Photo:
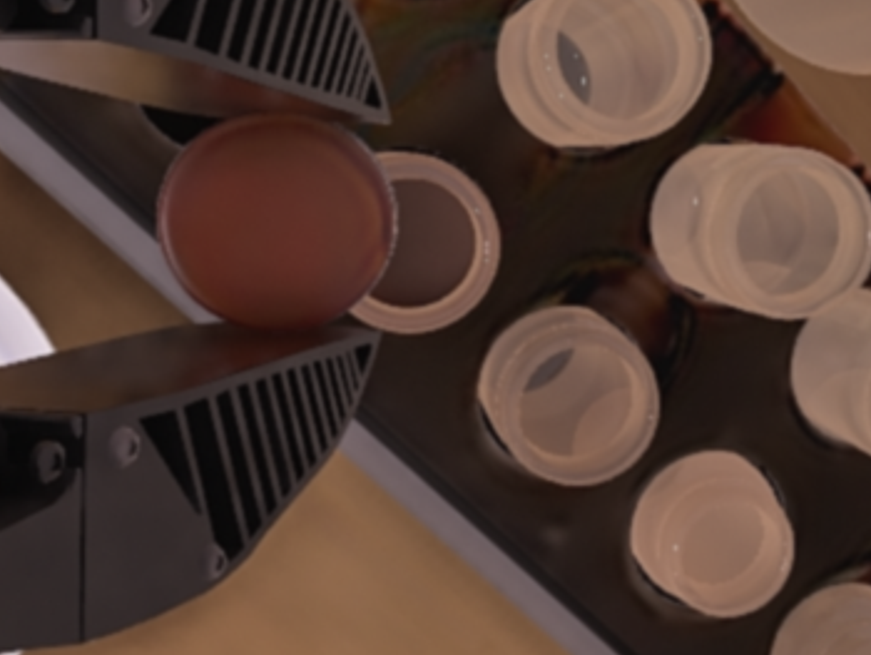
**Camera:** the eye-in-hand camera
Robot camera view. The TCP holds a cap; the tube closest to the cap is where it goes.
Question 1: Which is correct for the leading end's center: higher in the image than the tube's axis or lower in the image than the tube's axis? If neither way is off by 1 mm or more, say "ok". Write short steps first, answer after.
Leading end at [285, 218], tube at [412, 248]
Gap along the axis ≈ 6.0 mm
Pushed straight on, it lands at [287, 216]
Its miss has a component of 34.5 px up in the image
Scale that way ≈ 6.66 px/mm
Offset = 34.5 / 6.66 = 5.2 mm
Final answer: Higher
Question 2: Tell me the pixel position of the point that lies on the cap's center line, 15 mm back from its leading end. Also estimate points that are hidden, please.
[278, 221]
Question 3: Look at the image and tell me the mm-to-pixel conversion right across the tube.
6.8
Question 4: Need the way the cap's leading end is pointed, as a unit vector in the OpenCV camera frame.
[-0.29, -0.08, 0.95]
